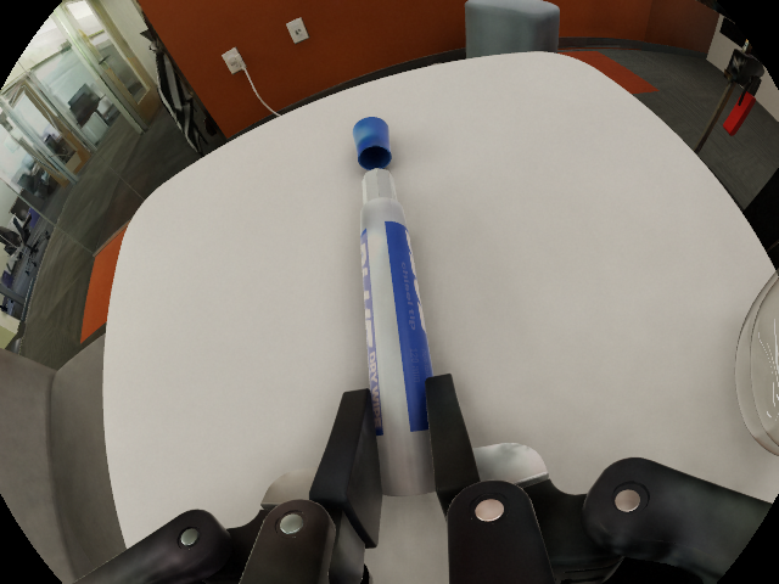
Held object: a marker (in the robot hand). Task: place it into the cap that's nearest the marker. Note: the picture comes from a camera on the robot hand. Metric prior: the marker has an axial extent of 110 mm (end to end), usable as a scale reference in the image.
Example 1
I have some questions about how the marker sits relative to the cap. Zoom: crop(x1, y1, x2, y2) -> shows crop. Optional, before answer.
crop(300, 90, 460, 250)
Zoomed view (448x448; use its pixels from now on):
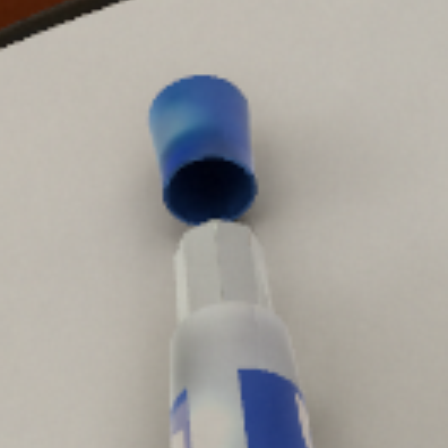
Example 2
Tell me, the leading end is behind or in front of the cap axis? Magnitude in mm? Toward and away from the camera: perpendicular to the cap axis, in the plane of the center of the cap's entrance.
in front, 4 mm
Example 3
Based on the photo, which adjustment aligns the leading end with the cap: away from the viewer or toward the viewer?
away
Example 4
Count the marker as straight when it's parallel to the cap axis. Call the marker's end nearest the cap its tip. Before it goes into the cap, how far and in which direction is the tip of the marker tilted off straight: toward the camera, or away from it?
2° away from the camera
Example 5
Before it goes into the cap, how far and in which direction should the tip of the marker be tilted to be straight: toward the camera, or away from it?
2° toward the camera
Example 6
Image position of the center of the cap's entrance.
[209, 191]
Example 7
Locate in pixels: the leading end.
[218, 253]
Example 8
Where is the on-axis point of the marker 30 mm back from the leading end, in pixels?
[236, 409]
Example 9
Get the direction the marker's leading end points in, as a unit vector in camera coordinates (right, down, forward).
[-0.10, -0.88, 0.47]
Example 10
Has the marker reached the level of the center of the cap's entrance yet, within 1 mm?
no
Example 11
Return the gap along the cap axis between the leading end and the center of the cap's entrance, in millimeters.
20 mm
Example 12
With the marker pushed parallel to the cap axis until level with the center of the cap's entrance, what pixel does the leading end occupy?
[206, 173]
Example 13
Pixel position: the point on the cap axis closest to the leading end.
[221, 272]
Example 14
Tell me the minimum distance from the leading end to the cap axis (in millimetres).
4 mm
